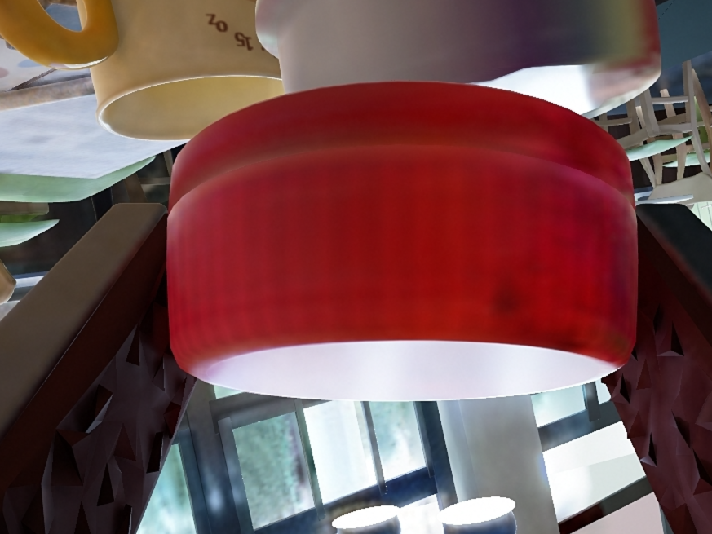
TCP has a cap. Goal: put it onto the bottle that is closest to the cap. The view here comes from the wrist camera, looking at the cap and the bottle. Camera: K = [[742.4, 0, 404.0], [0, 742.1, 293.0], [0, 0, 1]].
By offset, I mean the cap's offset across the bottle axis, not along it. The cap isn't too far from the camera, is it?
No, it isn't.
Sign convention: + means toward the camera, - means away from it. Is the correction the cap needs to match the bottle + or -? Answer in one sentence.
The correction is -.
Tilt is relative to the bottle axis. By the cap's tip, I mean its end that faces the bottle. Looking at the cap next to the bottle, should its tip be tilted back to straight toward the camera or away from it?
Its tip should be tilted back toward the camera.
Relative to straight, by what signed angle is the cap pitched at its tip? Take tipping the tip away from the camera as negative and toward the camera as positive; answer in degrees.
-15°
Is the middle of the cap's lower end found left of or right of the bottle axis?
left
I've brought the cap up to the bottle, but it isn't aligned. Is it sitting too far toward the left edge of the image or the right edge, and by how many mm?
The left edge, 8.7 mm
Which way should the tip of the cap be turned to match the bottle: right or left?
Left
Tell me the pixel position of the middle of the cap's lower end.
(401, 194)
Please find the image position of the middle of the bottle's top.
(478, 121)
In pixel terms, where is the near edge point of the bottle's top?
(481, 69)
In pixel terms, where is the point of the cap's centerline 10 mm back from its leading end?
(402, 298)
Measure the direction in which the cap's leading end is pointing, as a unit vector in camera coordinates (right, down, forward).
[-0.01, -0.97, 0.25]
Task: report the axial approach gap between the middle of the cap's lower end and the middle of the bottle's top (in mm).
6.3
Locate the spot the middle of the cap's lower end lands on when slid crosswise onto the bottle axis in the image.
(491, 183)
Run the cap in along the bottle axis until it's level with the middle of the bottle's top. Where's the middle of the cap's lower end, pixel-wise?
(387, 128)
